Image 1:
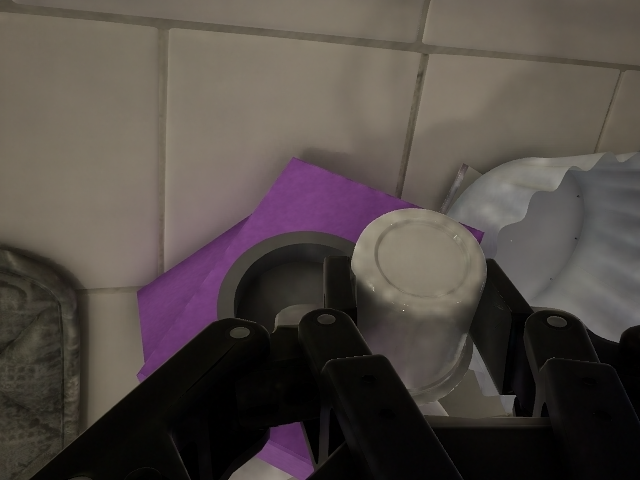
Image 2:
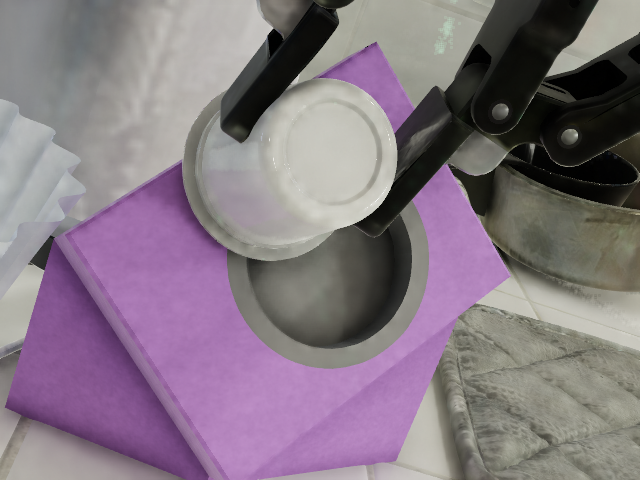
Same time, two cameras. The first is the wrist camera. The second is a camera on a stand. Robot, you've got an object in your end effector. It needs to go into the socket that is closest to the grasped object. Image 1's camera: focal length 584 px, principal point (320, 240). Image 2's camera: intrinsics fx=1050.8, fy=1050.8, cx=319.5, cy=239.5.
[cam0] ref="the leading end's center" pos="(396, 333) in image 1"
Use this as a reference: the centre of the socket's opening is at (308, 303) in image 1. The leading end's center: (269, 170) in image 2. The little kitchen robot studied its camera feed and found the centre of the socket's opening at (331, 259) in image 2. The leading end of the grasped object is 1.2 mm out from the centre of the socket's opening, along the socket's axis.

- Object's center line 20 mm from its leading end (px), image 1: (406, 303)
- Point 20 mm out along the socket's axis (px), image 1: (311, 271)
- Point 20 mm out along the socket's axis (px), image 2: (360, 257)
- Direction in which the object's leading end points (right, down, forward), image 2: [-0.38, 0.04, 0.93]
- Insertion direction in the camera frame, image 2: [-0.37, 0.04, 0.93]
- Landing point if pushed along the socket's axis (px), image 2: (268, 170)
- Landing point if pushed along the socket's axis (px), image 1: (395, 335)

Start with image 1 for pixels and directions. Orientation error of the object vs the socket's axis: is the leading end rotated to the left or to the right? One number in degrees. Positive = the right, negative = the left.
1

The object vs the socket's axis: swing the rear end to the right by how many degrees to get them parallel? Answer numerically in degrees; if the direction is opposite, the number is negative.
1

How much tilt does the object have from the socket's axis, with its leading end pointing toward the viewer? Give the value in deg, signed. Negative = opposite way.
0

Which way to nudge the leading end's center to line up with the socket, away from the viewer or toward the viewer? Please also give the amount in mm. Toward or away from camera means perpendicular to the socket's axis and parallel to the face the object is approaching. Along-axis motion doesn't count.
4.2 mm away

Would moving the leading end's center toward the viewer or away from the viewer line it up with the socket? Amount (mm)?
4.2 mm away
